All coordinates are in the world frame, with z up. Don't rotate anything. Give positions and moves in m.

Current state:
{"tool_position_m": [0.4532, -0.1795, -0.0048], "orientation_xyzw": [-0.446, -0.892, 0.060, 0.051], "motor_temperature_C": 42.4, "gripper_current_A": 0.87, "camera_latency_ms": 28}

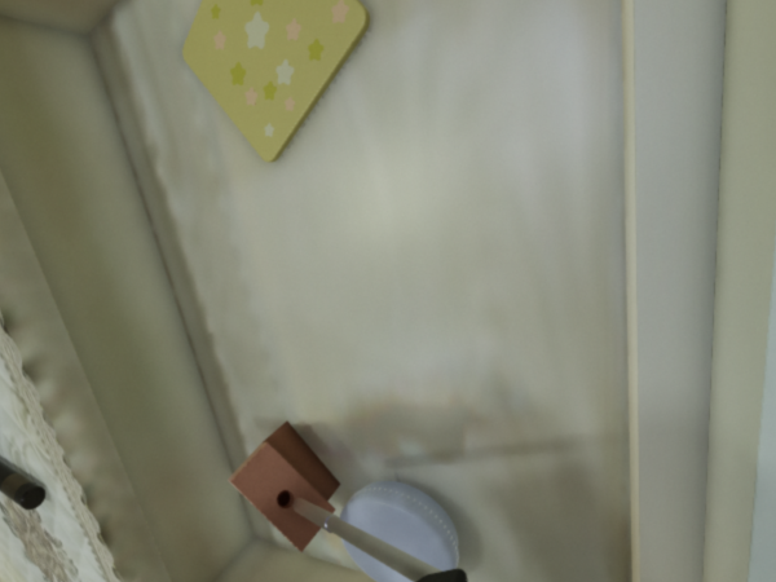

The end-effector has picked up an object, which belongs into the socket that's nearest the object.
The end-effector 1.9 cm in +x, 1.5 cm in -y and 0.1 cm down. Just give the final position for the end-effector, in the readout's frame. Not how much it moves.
[0.4722, -0.1945, -0.0058]
